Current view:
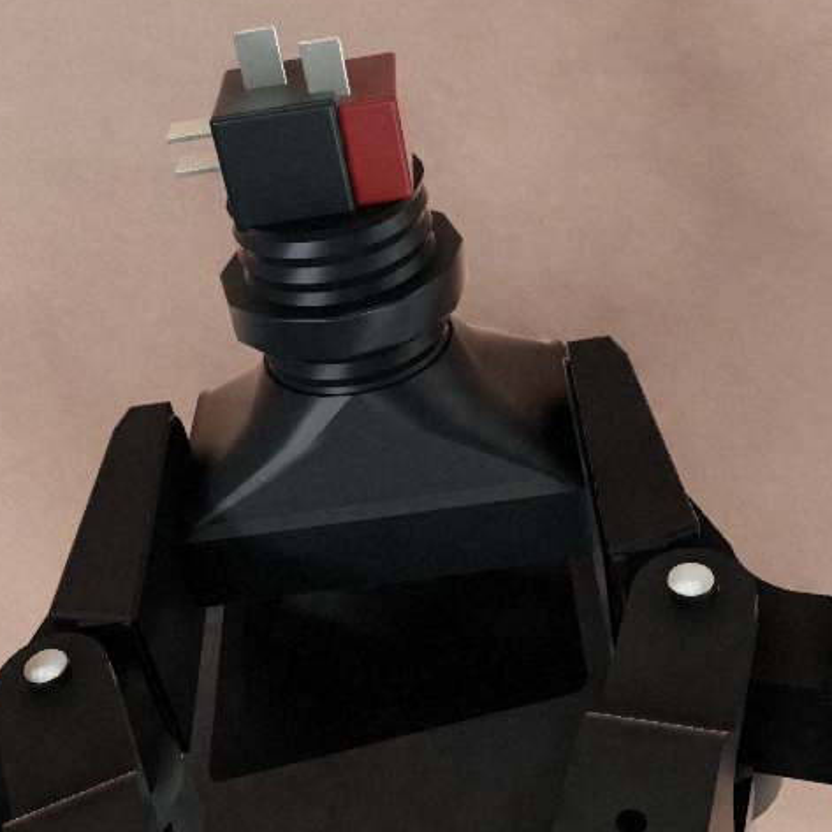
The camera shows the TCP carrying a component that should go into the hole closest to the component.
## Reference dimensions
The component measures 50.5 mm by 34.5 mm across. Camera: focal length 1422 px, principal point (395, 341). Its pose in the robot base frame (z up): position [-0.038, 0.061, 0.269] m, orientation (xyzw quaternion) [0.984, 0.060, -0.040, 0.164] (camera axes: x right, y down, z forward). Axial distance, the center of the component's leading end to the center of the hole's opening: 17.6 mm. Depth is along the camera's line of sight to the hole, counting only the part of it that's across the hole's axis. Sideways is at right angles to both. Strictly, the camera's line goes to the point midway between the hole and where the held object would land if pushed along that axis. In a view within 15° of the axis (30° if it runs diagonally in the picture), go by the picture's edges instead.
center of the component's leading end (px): (391, 500)
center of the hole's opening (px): (389, 628)
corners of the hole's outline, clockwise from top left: (226, 578), (556, 485), (589, 689), (207, 785)
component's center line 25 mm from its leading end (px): (357, 337)
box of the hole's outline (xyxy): [207, 485, 589, 785]
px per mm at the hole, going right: 7.4
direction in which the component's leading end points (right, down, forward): [0.17, 0.85, 0.50]
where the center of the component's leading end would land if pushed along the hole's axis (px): (437, 584)
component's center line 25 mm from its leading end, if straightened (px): (317, 362)
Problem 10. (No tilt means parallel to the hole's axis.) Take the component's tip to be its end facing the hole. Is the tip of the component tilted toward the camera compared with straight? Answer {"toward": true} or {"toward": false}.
{"toward": true}
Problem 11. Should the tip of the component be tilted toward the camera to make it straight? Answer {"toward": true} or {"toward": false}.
{"toward": false}
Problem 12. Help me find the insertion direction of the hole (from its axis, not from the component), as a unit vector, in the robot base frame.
[0.41, -0.84, -0.36]
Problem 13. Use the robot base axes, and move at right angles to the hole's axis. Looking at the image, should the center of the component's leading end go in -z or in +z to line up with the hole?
+z
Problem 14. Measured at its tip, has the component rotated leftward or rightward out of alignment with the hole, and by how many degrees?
Leftward, 13°
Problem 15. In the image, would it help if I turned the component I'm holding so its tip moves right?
Yes
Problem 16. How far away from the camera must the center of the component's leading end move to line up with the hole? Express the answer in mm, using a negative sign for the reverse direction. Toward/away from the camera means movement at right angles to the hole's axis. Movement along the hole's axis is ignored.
-2.7
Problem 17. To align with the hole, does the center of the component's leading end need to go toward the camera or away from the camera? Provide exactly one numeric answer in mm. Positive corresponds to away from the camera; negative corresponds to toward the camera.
-2.7
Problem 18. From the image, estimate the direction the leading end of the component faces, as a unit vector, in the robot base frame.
[0.25, -0.94, -0.22]
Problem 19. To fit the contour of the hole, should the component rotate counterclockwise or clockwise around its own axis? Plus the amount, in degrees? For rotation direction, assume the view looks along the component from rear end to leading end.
1° clockwise
